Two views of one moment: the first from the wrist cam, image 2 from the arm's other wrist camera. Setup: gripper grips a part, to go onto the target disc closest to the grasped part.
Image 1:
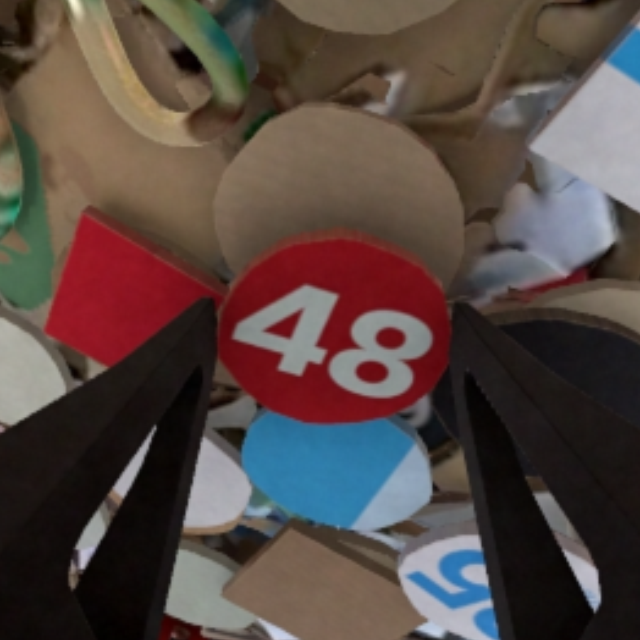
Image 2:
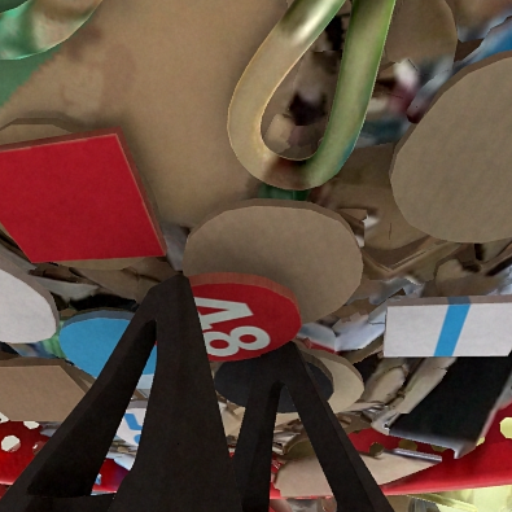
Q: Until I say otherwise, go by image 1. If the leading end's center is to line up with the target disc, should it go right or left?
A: left
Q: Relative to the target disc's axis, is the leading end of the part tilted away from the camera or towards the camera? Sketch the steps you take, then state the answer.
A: Leading end at [332, 330]
10 mm back along its center line: [332, 361]
If it were straight, that would be at [324, 361]
The difference has a component of 1.4 px towards the camera
At about 3.28 px/mm, that's 1.4 / 3.28 = 0.4 mm
Its back end leans asin(0.4 / 10) = 2° that way, so its leading end points away from the camera
Final answer: away
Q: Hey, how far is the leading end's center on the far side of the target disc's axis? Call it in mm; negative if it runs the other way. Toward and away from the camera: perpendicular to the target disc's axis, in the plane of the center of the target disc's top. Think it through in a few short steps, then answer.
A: Image 1: leading end at [332, 330], target disc at [336, 233]
Image 2: leading end at [220, 317], target disc at [271, 276]
Let g be the gap along the axis, d the offset away from image 1's camera, and s the offset to the right in image 1
s ≈ 4.8 mm
In image 1 it looks 22.4 mm out along the axis: 0.54 g + 0.84 d - 0.03 s = 22.4
In image 2 it looks -17.0 mm across the axis (right is positive): -0.89 d + 0.46 s = -17.0
Solving: g = 8.2 mm, d = 21.6 mm
Final answer: 21.6
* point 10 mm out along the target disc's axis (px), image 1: [329, 257]
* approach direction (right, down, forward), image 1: [0.19, -0.44, 0.88]
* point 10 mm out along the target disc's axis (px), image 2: [270, 299]
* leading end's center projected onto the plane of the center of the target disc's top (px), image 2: [223, 300]
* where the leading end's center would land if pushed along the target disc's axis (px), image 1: [337, 308]
